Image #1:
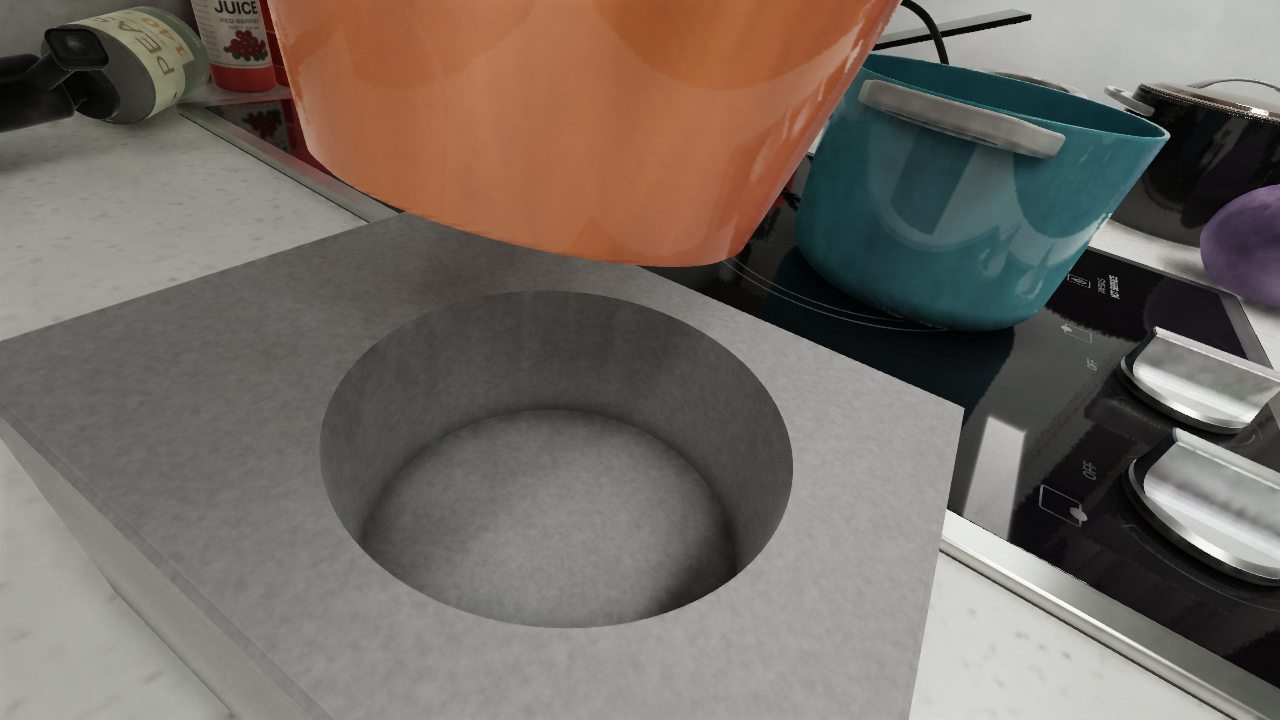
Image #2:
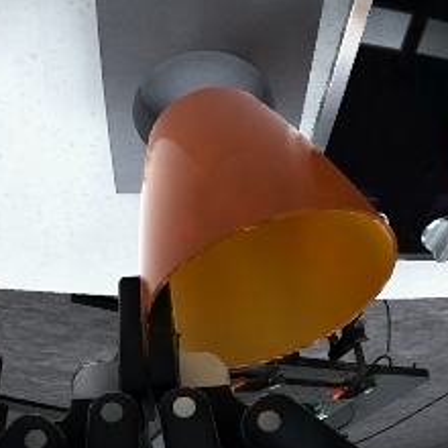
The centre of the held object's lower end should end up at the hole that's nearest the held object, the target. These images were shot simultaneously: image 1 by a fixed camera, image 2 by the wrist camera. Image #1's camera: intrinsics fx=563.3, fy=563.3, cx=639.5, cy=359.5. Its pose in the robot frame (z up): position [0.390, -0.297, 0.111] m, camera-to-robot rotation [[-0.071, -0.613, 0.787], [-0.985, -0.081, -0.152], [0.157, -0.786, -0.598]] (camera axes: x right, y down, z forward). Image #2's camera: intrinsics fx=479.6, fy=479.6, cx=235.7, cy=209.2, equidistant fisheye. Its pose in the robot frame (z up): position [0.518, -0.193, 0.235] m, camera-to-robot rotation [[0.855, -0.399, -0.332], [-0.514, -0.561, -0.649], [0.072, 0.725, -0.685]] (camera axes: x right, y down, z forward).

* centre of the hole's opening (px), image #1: (572, 407)
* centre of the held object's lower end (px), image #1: (544, 192)
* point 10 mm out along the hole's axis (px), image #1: (579, 353)
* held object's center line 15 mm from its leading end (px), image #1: (569, 57)
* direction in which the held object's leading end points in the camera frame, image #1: [-0.26, 0.87, 0.42]
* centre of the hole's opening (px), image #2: (204, 114)
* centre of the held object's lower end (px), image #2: (210, 139)
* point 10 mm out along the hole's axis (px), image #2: (204, 127)
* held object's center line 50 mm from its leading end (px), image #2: (248, 231)
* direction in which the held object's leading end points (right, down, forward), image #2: [-0.29, -0.70, 0.65]
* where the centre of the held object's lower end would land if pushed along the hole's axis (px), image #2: (208, 98)
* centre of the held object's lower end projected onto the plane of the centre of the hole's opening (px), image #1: (533, 377)

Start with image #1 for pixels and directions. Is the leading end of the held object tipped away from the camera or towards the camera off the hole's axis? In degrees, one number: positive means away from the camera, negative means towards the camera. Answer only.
-11

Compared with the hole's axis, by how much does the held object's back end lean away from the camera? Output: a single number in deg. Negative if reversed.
11

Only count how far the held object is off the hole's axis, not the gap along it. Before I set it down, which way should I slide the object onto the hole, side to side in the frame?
Right

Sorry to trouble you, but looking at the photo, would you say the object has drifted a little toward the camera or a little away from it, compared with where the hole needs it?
away

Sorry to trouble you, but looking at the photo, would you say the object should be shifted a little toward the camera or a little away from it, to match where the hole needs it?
toward

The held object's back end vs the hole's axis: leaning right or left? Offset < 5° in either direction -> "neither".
right

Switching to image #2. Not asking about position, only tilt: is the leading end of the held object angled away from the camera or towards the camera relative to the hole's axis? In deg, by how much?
0°
